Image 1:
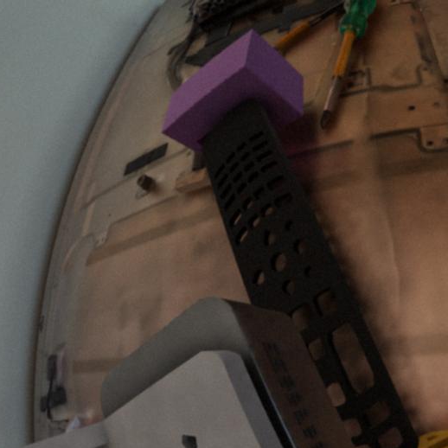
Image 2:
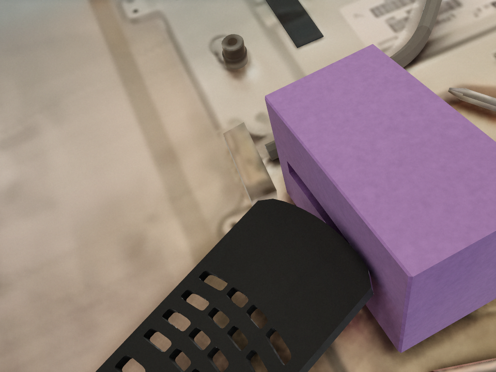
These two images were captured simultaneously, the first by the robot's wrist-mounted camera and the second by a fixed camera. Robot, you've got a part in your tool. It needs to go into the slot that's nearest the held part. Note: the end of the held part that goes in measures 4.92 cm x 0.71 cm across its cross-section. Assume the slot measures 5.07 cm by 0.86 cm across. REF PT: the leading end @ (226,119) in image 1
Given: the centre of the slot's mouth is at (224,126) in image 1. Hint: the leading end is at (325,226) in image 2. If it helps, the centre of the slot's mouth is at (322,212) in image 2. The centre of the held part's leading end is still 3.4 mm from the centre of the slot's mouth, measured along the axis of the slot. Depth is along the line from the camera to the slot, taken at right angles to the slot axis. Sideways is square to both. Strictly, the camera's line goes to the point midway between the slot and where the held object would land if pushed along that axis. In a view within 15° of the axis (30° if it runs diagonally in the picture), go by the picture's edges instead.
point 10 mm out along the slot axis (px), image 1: (222,137)
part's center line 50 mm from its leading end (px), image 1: (246,170)
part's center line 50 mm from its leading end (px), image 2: (219,344)
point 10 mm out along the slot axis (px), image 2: (296,225)
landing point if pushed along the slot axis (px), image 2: (334,221)
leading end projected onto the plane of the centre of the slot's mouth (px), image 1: (227,115)

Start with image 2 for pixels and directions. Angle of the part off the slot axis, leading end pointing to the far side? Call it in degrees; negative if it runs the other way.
1

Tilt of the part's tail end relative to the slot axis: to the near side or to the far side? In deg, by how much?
near side, 1°

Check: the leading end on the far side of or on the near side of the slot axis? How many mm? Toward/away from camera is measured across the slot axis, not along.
near side, 10 mm

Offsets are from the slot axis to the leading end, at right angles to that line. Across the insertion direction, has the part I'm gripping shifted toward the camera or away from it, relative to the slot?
It has shifted toward the camera.

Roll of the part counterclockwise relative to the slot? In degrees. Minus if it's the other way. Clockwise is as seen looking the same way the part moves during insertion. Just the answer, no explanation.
0

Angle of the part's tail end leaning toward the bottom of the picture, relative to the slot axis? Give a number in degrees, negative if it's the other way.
19

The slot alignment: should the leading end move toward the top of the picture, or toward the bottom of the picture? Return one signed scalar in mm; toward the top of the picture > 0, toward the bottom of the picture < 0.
5

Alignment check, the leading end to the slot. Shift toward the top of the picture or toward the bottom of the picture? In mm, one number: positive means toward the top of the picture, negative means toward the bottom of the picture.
5
